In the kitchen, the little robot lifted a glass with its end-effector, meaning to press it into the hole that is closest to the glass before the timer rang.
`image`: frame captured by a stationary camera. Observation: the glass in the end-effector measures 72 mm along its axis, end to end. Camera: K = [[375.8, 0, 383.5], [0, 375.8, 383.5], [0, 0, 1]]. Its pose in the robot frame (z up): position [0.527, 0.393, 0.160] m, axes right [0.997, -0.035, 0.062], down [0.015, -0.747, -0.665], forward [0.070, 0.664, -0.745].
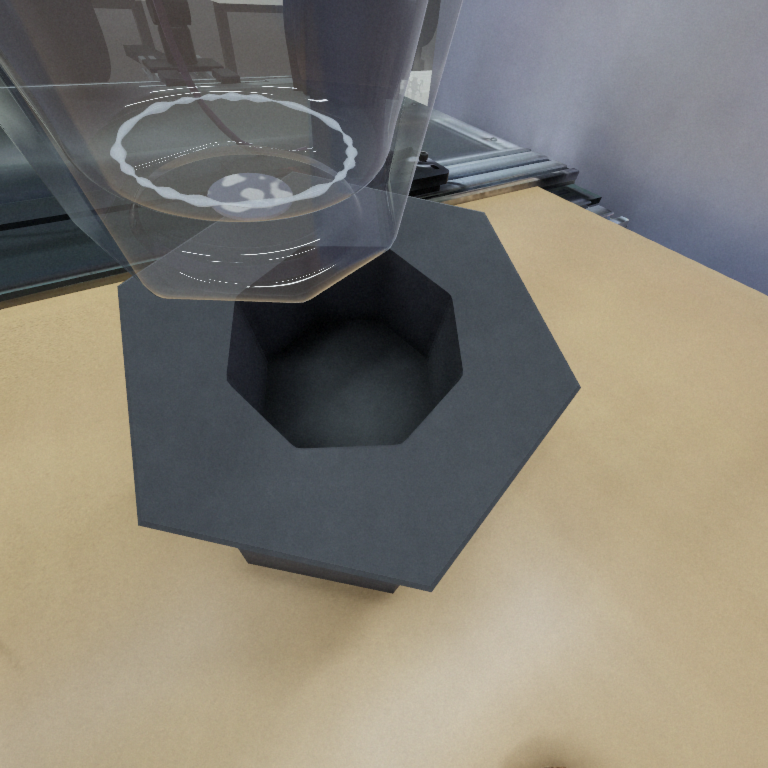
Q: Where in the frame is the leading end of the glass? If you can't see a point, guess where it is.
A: [253, 209]
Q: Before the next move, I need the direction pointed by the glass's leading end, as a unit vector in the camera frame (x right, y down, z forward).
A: [-0.12, 0.56, 0.82]
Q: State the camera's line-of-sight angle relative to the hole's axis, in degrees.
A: 30
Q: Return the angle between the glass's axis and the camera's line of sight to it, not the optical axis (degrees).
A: 59
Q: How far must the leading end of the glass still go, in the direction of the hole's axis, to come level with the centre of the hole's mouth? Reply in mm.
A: 32 mm
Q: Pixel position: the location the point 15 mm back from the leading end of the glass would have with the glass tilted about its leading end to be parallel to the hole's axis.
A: [225, 117]
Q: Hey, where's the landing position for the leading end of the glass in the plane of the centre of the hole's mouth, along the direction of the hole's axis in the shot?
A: [285, 313]
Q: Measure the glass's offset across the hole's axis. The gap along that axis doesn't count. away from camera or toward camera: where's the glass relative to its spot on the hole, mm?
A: away from camera, 9 mm
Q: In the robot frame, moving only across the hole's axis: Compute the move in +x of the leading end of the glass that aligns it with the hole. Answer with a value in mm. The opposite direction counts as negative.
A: 15
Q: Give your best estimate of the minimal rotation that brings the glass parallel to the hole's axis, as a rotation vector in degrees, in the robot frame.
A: [12, -3, -1]
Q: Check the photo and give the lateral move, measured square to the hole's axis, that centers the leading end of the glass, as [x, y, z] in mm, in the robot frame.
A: [15.1, -5.2, -1.8]
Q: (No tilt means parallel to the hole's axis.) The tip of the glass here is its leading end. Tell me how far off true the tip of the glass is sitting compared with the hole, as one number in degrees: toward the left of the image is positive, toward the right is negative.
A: 5°
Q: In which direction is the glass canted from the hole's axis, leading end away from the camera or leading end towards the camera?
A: Towards
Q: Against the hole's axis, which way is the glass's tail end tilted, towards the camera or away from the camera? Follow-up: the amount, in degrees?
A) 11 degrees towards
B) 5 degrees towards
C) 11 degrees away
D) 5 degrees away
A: C
